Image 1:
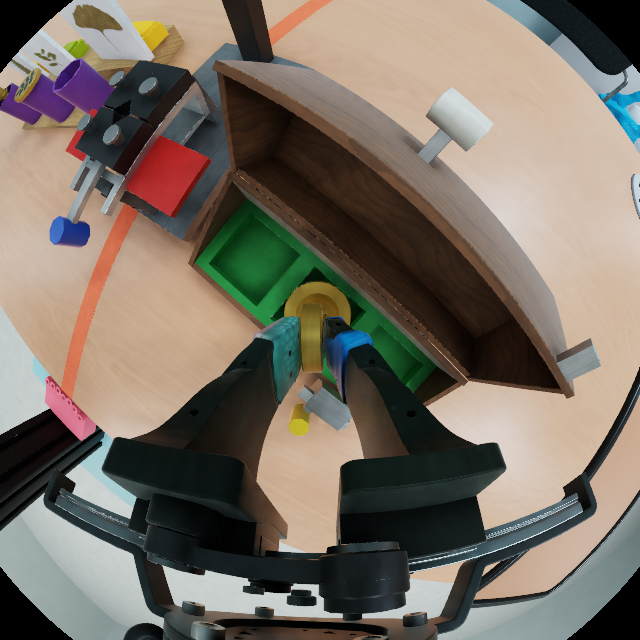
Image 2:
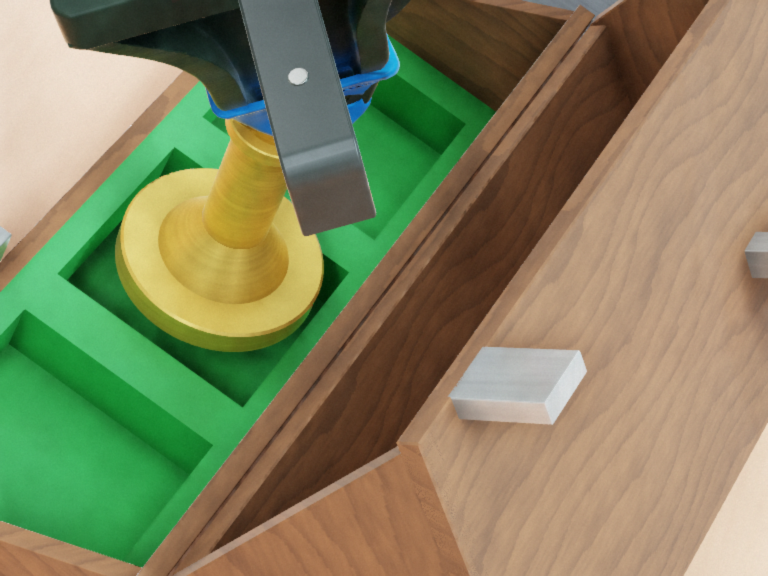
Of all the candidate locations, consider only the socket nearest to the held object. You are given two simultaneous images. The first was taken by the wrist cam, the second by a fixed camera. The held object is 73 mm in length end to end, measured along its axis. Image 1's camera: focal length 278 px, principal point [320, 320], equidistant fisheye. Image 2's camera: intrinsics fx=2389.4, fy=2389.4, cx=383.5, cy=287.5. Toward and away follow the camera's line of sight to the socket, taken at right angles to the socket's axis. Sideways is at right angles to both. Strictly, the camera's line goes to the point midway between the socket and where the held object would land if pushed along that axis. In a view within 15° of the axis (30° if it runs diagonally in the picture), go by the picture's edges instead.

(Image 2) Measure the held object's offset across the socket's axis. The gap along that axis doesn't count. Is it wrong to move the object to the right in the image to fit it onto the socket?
Yes
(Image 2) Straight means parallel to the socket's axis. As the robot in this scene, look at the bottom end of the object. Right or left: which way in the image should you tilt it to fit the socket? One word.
left
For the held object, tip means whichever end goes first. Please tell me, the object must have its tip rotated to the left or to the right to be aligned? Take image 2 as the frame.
To the left.
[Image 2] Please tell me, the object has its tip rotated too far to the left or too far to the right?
Too far to the right.
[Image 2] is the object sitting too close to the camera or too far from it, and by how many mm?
too far from the camera, 0.7 mm
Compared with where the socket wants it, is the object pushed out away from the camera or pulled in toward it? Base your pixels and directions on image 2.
Pushed out
